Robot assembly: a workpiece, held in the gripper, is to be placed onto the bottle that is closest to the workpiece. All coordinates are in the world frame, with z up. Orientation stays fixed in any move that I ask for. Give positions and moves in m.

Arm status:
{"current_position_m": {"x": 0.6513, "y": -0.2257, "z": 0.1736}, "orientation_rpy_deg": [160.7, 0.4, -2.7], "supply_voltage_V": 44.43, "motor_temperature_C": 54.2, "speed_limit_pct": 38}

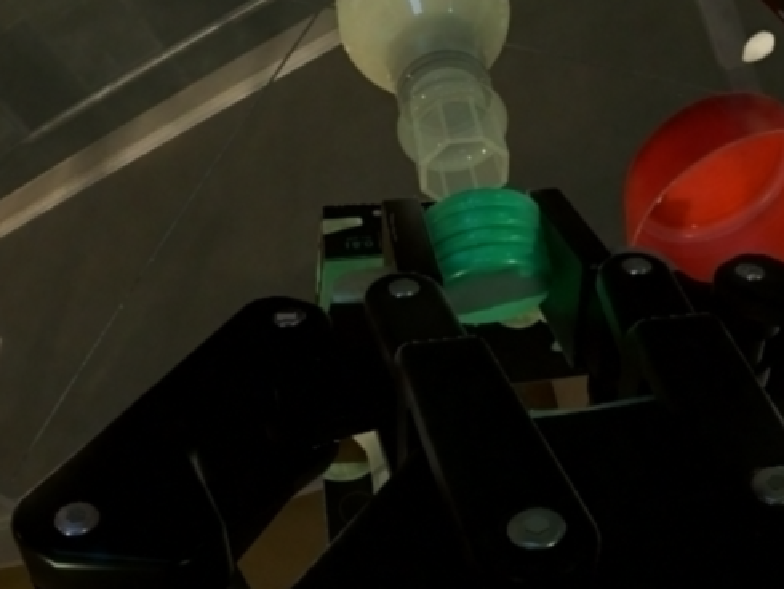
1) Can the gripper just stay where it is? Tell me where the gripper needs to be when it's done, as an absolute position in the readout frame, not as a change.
{"x": 0.6513, "y": -0.2257, "z": 0.1736}

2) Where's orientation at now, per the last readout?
[160.7, 0.4, -2.7]

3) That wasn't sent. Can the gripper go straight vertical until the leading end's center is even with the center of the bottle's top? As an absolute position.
{"x": 0.6513, "y": -0.2257, "z": 0.1610}
